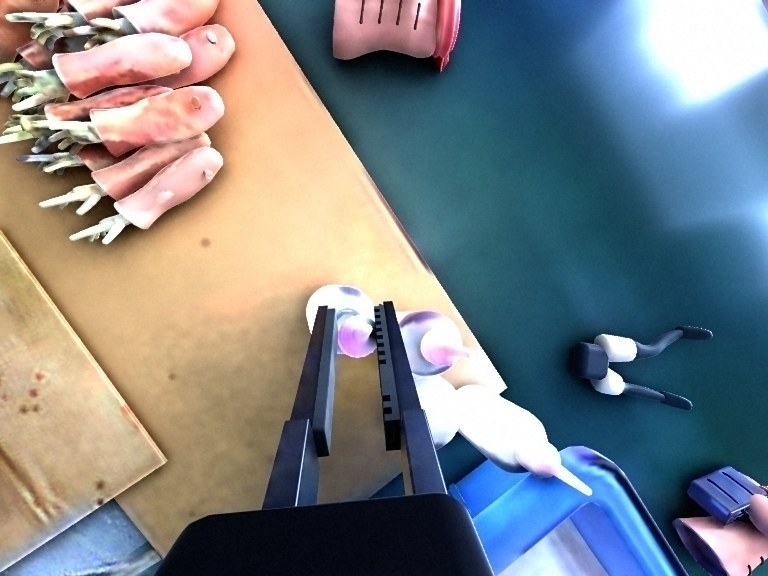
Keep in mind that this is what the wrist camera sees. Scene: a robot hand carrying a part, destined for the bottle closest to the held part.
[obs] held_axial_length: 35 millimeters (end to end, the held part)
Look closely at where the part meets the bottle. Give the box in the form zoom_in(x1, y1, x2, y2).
zoom_in(310, 290, 430, 410)
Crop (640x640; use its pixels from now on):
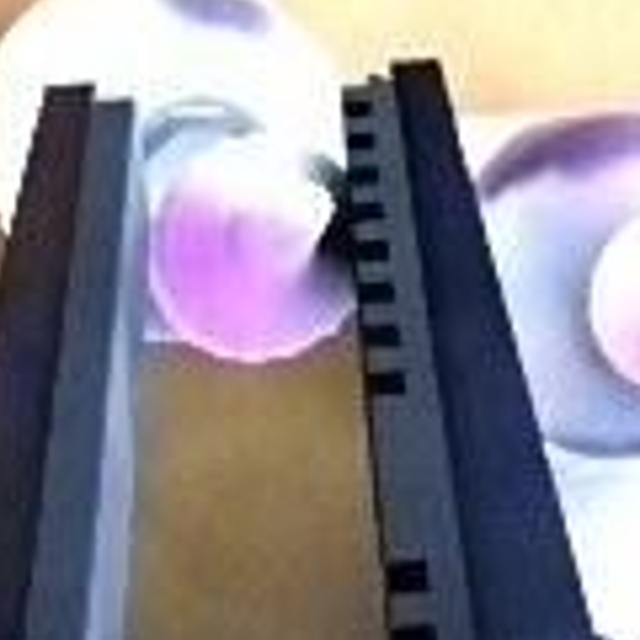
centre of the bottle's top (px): (201, 186)

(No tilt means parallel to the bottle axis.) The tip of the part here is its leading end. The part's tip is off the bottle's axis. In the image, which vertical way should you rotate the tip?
Up

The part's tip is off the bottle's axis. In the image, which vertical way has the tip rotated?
Down
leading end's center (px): (250, 253)
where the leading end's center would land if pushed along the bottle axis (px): (246, 244)

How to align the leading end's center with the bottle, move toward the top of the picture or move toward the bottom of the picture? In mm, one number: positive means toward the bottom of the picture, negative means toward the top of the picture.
-4.7

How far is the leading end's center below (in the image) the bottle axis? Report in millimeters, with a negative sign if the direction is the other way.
4.7
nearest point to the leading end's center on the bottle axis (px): (204, 194)
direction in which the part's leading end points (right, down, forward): [-0.17, 0.23, 0.96]
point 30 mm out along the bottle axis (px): (219, 242)

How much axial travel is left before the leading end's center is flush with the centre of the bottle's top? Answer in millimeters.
Hard to tell from nearly end-on: about 1 to 16 mm. A look from the side would help.

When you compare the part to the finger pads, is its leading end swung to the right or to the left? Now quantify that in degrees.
7.5 degrees left

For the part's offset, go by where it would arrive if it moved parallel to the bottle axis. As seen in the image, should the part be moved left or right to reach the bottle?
Left
